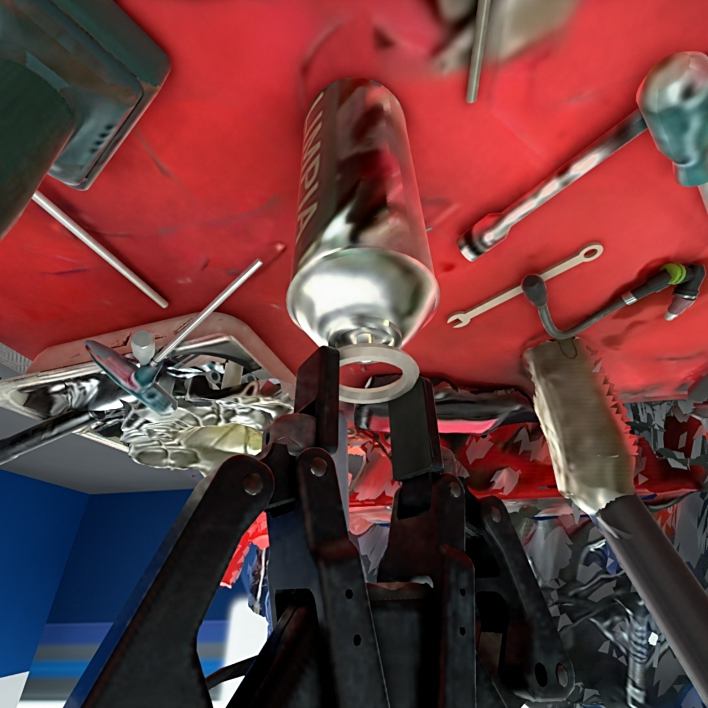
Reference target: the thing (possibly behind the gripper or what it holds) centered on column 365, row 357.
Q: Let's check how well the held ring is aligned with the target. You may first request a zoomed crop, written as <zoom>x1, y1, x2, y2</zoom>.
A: <zoom>300, 280, 450, 430</zoom>
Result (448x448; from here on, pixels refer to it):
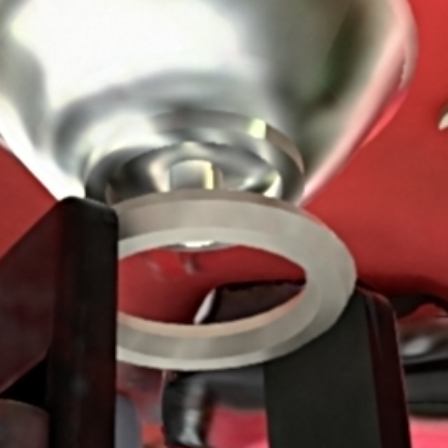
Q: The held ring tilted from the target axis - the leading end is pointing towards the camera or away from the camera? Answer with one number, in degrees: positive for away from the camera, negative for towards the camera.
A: 1
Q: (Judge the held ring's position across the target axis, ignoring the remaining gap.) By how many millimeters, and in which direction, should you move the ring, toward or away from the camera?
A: 4 mm toward the camera
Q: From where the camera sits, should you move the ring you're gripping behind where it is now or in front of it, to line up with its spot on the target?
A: In front
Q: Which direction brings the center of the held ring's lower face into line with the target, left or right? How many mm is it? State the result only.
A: 0 mm
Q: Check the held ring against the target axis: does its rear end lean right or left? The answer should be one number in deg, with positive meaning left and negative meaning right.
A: 1
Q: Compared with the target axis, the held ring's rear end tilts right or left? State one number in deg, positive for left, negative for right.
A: 1
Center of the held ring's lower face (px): (198, 269)
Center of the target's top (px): (195, 230)
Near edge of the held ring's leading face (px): (194, 184)
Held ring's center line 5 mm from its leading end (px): (199, 302)
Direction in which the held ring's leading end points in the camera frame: [-0.01, -0.84, 0.55]
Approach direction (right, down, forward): [-0.02, -0.85, 0.53]
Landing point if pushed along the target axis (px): (197, 245)
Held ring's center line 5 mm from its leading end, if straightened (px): (200, 303)
